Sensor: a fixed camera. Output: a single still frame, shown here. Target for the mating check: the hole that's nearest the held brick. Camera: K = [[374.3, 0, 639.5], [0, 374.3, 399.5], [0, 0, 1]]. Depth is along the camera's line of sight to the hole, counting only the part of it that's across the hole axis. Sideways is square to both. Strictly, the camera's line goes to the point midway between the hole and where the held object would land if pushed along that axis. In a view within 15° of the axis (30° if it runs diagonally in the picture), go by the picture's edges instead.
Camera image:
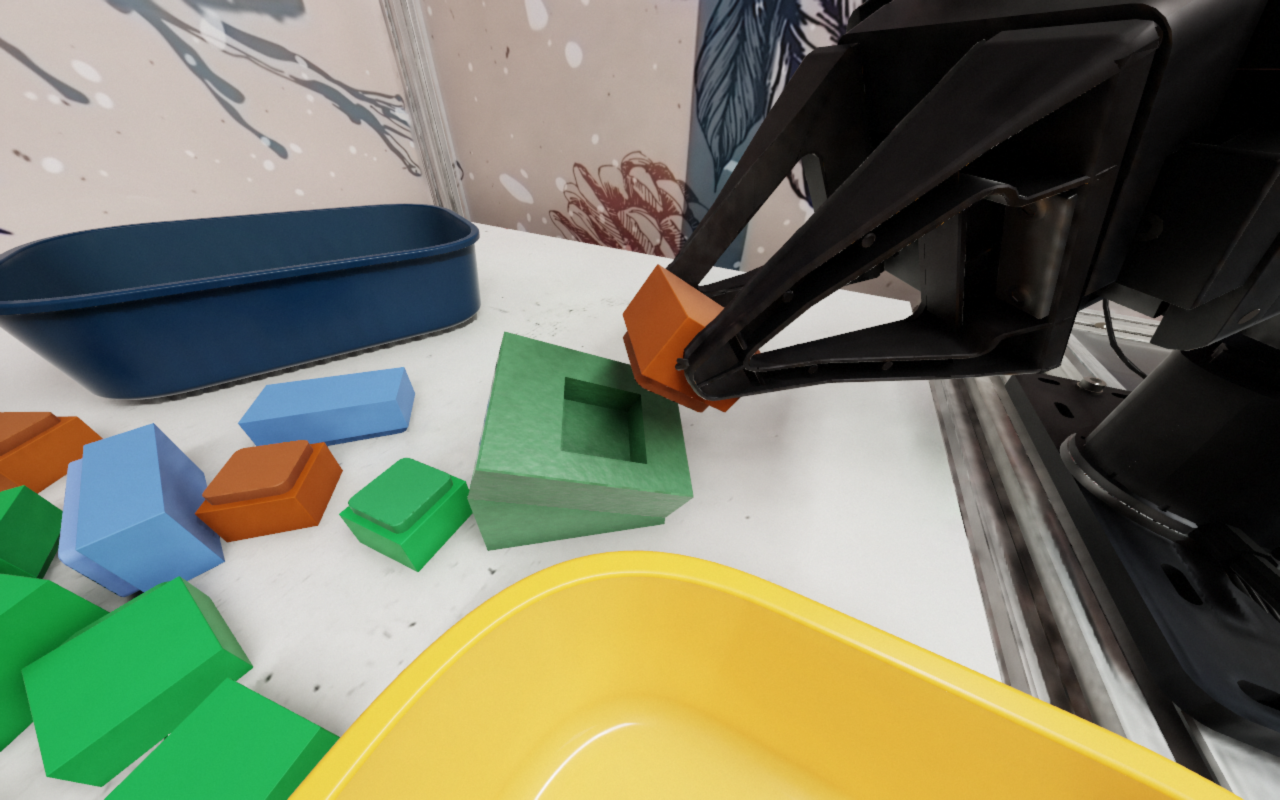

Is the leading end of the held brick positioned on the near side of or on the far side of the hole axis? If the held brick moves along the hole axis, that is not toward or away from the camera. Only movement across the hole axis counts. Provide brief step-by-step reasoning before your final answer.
Leading end at (661, 373), hole at (605, 419)
Gap along the axis ≈ 38.5 mm
Pushed straight in, it lands at (615, 434)
Its miss has a component of 6.7 px to the near side
Scale that way ≈ 2.0 px/mm
Offset = 6.7 / 2.0 = 3.4 mm
Final answer: Near side
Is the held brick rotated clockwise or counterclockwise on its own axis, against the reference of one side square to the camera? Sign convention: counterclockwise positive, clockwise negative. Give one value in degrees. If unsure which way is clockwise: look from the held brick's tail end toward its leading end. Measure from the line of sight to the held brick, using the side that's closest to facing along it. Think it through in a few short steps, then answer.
Across its leading end, its midline runs from (627, 357) to (692, 388)
Square to the camera, that would run from (629, 346) to (694, 401)
So it's rolled about 35° counterclockwise
Final answer: 35
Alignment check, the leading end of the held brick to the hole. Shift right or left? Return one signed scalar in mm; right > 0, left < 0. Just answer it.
-6.7
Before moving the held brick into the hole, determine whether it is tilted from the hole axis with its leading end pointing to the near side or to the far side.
Near side
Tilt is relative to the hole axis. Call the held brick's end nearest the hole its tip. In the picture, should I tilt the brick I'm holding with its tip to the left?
No
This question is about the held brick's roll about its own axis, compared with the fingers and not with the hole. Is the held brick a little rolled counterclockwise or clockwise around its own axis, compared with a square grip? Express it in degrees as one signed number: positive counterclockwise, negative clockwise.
0
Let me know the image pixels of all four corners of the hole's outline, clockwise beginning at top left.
(564, 376), (640, 394), (647, 464), (560, 450)
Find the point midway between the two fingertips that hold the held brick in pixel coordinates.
(676, 341)
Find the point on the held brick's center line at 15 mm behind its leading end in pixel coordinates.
(692, 337)
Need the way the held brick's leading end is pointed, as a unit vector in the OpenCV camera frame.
[-0.57, 0.68, 0.46]
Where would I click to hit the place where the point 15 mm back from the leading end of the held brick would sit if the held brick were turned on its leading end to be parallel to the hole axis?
(686, 341)
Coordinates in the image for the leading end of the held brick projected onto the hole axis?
(648, 355)
